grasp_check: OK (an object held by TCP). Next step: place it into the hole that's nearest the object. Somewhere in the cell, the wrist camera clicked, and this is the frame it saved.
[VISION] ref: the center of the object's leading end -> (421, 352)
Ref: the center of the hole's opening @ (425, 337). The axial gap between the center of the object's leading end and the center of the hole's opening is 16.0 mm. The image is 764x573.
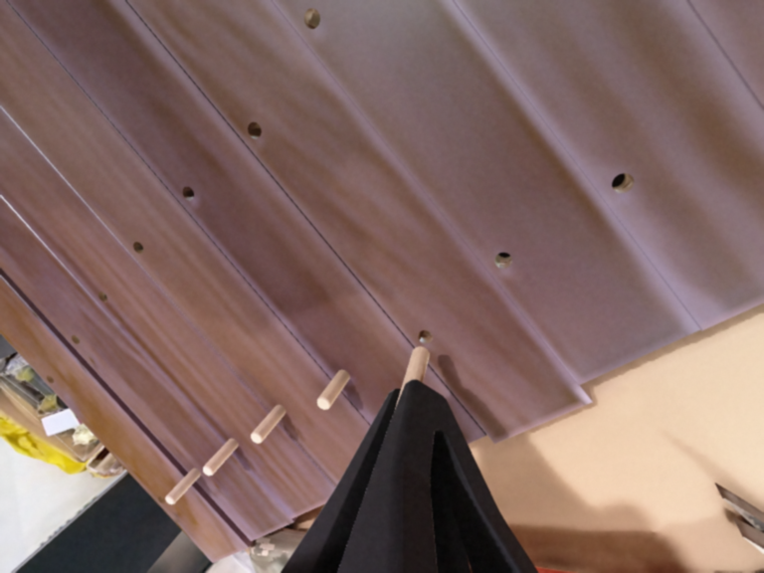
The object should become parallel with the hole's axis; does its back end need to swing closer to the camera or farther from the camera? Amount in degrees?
closer, 7°
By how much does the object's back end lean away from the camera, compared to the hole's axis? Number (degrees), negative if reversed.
7
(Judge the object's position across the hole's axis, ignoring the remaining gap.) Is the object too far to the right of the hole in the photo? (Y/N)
Y
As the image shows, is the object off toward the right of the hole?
Yes
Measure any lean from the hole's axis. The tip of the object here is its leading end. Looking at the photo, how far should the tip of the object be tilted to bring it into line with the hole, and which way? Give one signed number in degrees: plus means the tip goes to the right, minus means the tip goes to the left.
6°
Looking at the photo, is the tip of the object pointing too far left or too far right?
It's pointing too far left.
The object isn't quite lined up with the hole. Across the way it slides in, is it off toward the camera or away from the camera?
toward
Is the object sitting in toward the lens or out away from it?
in
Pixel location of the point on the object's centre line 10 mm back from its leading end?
(415, 372)
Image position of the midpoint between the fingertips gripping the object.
(417, 392)
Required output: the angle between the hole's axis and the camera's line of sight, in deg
30°
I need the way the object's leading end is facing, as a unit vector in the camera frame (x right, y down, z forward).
[0.25, -0.49, 0.83]
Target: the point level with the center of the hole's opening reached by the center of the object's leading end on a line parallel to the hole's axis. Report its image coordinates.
(431, 330)
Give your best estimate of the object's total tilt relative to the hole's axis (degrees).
9°
